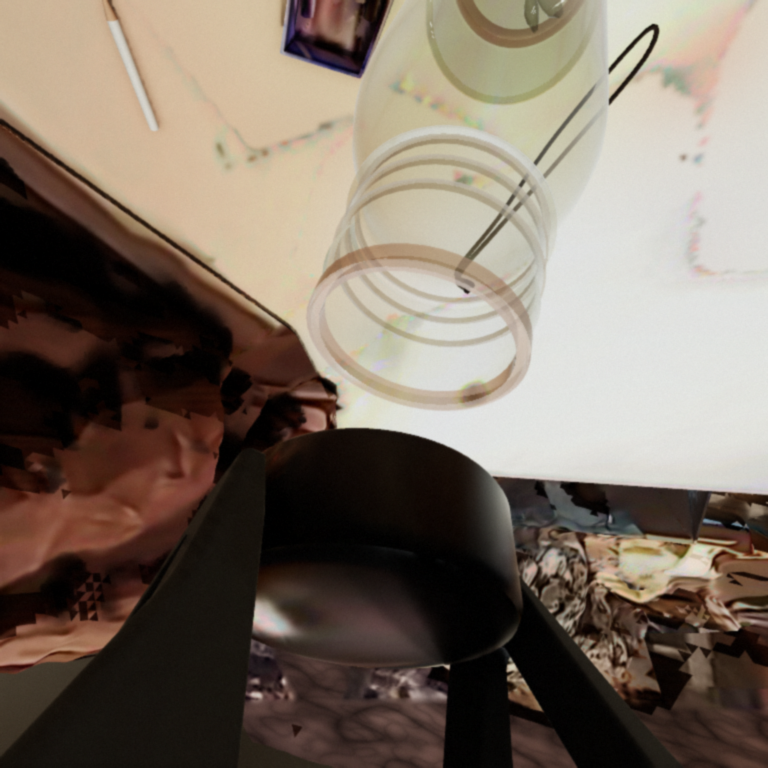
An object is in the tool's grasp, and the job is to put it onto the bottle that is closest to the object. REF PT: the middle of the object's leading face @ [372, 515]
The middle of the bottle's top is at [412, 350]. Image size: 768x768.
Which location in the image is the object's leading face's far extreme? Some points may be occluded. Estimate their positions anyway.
[359, 573]

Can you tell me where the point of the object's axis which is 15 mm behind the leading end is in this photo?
[364, 590]

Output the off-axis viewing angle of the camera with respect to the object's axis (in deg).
59°

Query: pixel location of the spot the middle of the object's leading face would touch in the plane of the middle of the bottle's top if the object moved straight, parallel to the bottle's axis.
[405, 394]

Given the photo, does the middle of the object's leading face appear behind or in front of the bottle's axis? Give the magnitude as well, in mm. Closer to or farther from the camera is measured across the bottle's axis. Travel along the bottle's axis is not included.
behind, 17 mm

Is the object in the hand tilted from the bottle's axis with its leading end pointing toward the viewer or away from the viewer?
away

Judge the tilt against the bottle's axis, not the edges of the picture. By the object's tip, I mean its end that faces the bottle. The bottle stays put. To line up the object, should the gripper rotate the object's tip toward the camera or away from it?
Rotate the tip 14° toward the camera.
